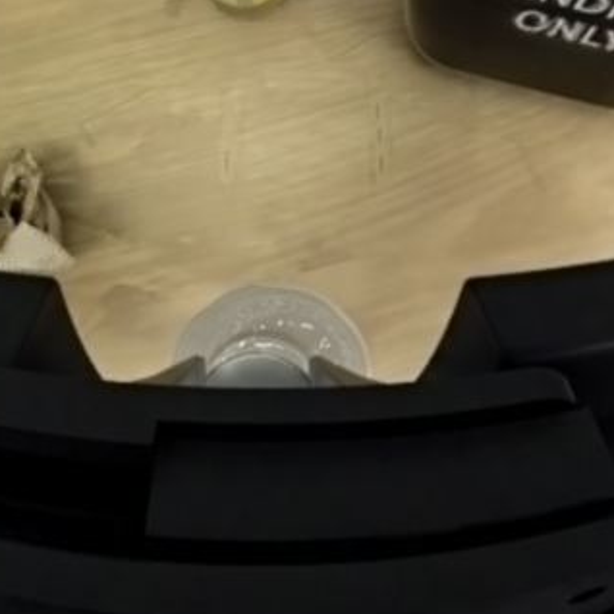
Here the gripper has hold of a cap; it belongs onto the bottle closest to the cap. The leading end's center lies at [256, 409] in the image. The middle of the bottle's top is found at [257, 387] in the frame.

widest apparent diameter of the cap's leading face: 122 px
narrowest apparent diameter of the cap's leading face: 113 px
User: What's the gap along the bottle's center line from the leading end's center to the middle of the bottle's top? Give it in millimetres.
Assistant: Unclear from nearly end-on: roughly 0 to 11 mm. A side view would settle it.
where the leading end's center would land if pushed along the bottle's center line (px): [257, 408]
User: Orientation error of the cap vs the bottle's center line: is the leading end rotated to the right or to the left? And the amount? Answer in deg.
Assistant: Can't tell exactly from this view: probably between 22 degrees left and 20 degrees right. I'd look again from closer, or from another side.
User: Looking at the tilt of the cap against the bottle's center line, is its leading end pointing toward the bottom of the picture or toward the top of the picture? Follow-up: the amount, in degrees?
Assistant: Hard to tell from this view: somewhere between 12 degrees up and 29 degrees down. I'd look again from closer, or from another side.
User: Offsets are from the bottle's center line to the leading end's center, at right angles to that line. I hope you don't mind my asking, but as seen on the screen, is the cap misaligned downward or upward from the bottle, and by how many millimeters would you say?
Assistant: Downward, 5 mm
